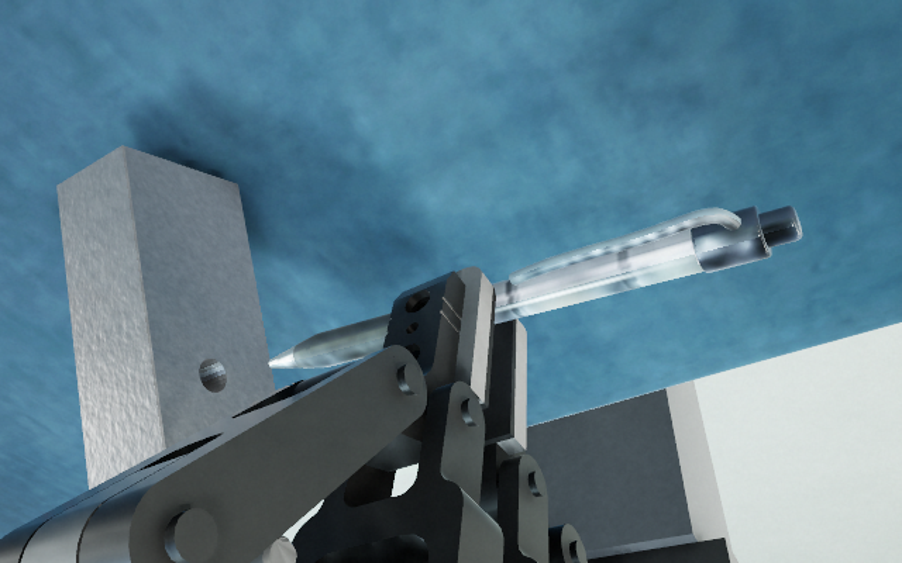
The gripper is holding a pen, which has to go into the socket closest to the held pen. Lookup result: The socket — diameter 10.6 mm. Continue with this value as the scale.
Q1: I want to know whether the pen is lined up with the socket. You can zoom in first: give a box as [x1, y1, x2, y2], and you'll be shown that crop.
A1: [160, 260, 400, 500]
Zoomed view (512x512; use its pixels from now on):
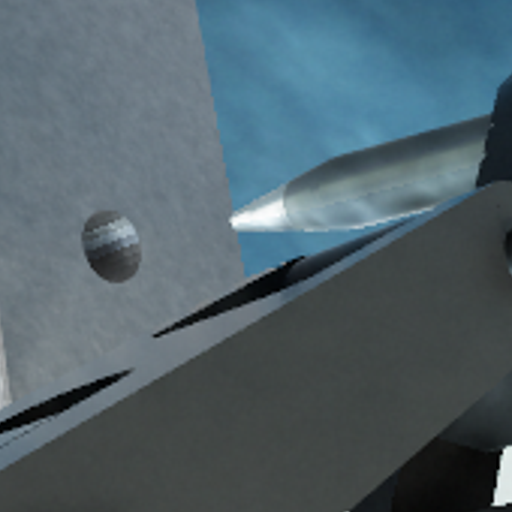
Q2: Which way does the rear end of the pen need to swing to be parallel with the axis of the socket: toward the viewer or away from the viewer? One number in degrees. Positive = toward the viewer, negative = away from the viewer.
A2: -8
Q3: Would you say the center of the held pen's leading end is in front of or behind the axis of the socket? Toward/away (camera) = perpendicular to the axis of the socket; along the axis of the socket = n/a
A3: behind
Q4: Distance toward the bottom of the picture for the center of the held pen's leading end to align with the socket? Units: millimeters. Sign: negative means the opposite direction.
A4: -3.0
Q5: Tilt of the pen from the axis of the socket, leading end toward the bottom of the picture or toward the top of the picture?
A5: up
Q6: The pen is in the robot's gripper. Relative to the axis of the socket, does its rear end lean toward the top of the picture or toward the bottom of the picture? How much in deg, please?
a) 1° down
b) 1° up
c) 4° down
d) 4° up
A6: c
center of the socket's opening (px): x=112, y=246
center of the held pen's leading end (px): x=238, y=221
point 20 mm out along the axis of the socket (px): x=217, y=205
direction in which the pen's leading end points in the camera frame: [-0.82, 0.25, 0.52]
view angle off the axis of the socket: 46°
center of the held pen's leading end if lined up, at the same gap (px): x=221, y=204
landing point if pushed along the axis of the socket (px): x=130, y=262
